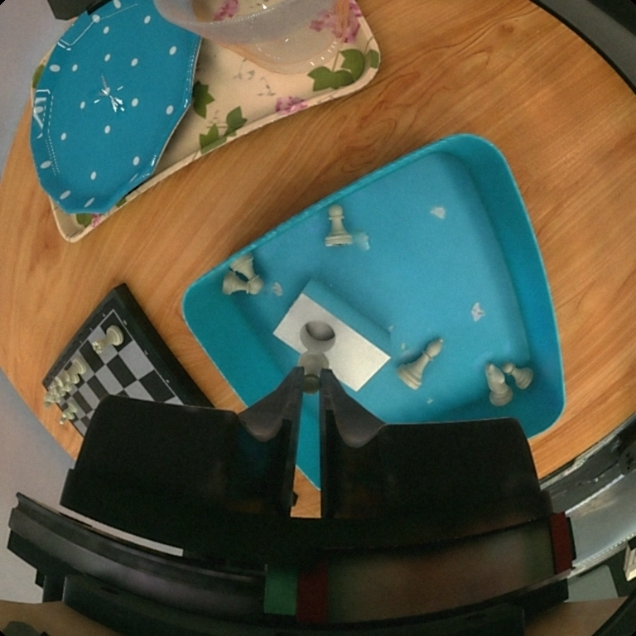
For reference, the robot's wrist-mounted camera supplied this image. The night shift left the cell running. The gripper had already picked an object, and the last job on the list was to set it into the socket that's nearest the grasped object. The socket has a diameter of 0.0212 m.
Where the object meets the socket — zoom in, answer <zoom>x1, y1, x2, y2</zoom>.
<zoom>270, 290, 390, 410</zoom>
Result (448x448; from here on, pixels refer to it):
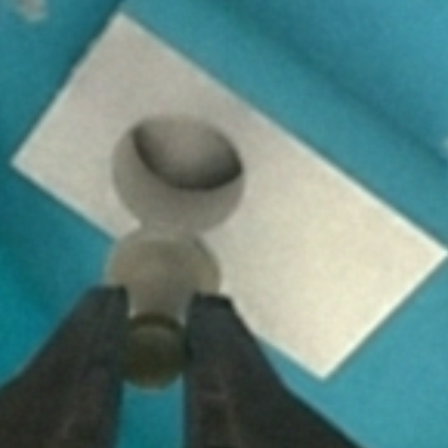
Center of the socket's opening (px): (177, 175)
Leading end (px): (163, 272)
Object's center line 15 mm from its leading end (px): (154, 334)
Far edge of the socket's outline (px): (157, 230)
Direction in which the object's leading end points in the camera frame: [0.06, -0.42, 0.91]
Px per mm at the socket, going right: 6.4
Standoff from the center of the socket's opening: 21.3 mm
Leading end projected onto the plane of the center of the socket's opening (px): (188, 201)

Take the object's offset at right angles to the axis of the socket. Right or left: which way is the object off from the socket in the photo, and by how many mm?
Right, 3.1 mm

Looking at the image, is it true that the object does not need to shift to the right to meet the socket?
Yes

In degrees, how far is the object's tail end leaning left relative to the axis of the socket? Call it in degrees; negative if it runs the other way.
-6

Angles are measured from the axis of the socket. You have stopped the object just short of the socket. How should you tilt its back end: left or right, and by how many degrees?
Left, 6°

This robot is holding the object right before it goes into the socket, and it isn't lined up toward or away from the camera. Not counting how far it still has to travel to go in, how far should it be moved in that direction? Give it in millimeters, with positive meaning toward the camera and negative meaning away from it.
+3.6 mm

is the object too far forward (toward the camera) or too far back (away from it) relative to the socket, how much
too far back, 3.6 mm
